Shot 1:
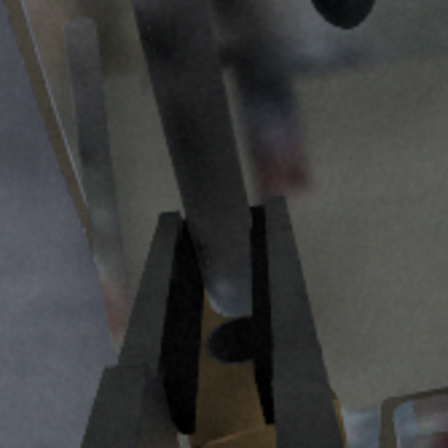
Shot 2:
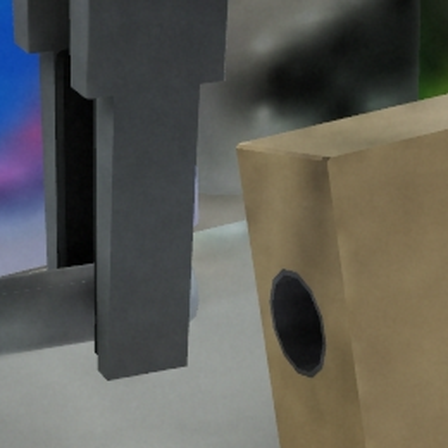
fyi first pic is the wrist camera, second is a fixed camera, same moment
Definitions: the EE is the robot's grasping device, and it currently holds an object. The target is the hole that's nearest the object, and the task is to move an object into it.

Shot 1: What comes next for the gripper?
Swing the object's tail end 5.1° away from the viewer, pivoting on its leading end. Shift the object 10 mm away from the viewer. Then push it straight in.
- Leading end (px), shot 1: (238, 300)
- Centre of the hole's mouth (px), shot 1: (242, 338)
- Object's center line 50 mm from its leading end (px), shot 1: (184, 69)
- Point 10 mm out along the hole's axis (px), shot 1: (233, 305)
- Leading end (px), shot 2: (186, 287)
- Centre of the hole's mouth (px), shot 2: (297, 323)
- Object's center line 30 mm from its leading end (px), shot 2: (9, 315)
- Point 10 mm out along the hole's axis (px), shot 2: (243, 338)
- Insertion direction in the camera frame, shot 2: [0.91, -0.25, 0.33]
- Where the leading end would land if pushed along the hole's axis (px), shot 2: (286, 261)
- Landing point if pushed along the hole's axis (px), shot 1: (256, 365)
